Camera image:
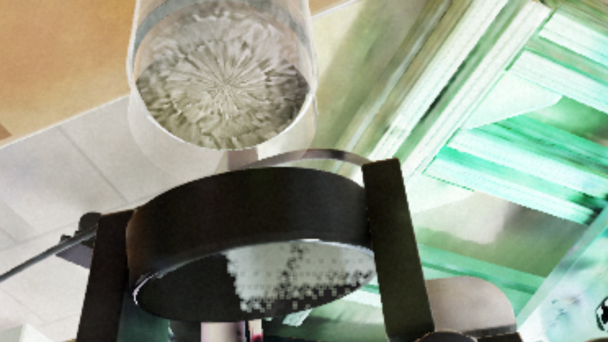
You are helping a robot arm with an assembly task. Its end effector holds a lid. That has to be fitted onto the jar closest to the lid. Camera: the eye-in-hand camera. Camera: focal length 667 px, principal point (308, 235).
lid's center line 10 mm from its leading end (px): (258, 275)
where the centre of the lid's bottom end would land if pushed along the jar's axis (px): (246, 87)
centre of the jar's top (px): (224, 87)
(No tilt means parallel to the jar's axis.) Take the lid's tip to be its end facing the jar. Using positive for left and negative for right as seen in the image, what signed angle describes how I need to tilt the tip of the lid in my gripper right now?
-6.0°
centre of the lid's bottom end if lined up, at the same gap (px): (224, 224)
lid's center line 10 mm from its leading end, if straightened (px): (253, 267)
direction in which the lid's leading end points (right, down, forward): [-0.16, -0.92, 0.36]
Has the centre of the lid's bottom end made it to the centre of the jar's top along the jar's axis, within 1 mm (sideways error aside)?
no
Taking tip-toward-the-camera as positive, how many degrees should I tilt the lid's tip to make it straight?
-18.8 degrees
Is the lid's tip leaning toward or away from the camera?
It's leaning toward the camera.
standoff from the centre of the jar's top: 41.7 mm
